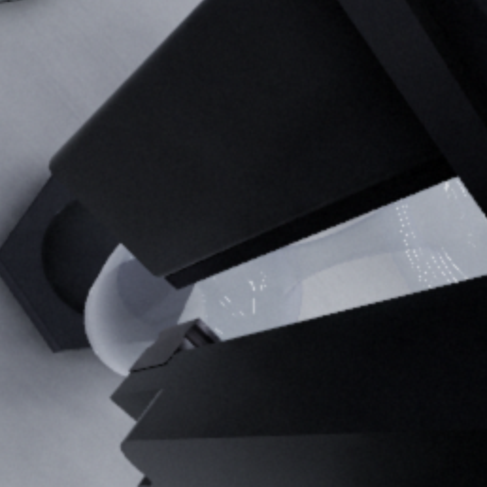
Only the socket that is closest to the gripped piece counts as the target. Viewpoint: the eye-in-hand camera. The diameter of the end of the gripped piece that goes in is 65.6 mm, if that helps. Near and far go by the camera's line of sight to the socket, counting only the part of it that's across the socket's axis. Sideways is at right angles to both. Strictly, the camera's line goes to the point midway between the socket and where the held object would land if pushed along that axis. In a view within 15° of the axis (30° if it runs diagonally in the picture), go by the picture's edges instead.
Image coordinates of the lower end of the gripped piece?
(150, 314)
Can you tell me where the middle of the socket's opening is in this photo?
(115, 254)
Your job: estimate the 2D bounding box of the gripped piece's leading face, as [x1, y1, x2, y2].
[84, 254, 207, 379]
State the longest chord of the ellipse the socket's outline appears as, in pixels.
139
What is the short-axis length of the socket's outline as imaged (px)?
129
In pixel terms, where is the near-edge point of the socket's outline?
(49, 284)
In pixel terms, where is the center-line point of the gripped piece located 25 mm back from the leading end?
(171, 307)
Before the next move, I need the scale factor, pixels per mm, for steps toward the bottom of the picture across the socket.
2.0
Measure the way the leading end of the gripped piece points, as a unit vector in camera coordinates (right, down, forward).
[-0.65, 0.26, 0.72]
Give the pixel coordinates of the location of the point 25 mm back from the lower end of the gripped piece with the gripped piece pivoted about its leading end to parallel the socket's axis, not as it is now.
(170, 307)
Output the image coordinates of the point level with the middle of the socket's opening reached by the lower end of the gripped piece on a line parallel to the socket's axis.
(146, 315)
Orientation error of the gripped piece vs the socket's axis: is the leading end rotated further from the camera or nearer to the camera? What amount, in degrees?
0 deg
